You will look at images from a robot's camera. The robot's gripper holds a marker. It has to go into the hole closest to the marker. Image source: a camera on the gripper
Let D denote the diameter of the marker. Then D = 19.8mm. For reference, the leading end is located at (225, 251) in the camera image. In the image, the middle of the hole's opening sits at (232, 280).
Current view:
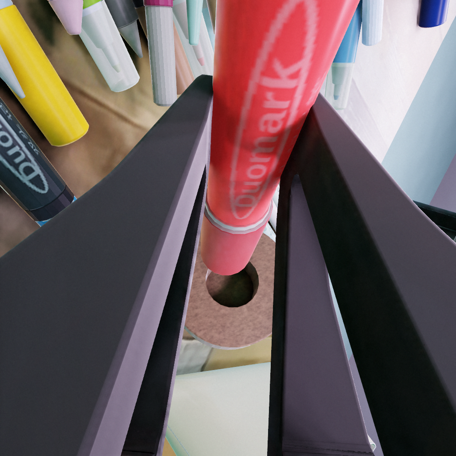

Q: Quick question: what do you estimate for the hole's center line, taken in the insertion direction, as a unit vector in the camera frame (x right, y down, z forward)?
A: [-0.08, 0.40, 0.91]

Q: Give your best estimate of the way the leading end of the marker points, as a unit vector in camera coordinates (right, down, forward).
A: [-0.08, 0.39, 0.92]

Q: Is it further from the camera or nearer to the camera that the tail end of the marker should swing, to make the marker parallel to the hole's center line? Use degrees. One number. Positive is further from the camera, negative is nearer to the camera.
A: 1

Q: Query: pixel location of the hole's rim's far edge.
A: (239, 255)

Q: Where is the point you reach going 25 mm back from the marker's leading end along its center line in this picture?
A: (231, 227)

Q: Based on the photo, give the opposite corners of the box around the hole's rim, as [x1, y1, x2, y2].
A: [205, 254, 259, 307]

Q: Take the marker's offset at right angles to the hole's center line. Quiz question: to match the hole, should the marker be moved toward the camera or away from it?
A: Toward it

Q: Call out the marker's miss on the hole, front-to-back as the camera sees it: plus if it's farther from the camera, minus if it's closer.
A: +3.8 mm

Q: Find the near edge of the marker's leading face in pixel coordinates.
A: (217, 275)

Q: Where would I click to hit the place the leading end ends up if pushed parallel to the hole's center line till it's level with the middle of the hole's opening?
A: (221, 268)

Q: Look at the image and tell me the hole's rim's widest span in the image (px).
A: 54

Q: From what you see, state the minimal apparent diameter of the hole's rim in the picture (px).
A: 52

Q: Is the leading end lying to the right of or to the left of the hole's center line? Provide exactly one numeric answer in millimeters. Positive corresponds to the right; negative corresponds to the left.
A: -6.4

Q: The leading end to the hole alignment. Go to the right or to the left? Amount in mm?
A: 6.4 mm right

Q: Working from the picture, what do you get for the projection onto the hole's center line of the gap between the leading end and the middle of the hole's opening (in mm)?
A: 24.0

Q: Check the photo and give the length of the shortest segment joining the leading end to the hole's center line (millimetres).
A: 7.5
